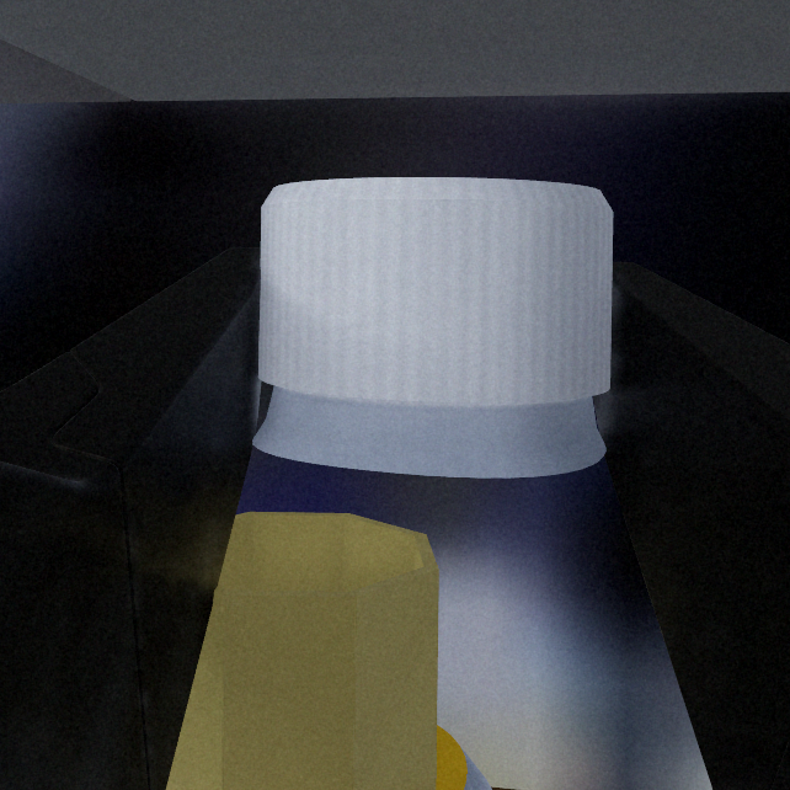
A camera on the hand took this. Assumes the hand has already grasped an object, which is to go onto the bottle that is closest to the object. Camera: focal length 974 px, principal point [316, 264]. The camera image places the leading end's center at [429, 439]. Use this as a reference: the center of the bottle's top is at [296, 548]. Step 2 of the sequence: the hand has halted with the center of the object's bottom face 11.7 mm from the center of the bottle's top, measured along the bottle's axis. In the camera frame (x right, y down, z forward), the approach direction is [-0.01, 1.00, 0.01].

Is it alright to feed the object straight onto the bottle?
No. Shift the object 14.0 mm to the left and 1.1 mm toward the viewer. Then push it straight on.
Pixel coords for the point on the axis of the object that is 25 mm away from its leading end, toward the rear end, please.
[433, 205]
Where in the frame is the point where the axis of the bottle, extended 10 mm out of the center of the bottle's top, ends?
[297, 454]
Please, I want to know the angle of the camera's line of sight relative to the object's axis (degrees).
80 deg
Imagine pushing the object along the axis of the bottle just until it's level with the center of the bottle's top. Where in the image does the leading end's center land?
[427, 548]
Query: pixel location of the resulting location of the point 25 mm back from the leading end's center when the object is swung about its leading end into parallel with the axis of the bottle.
[432, 205]
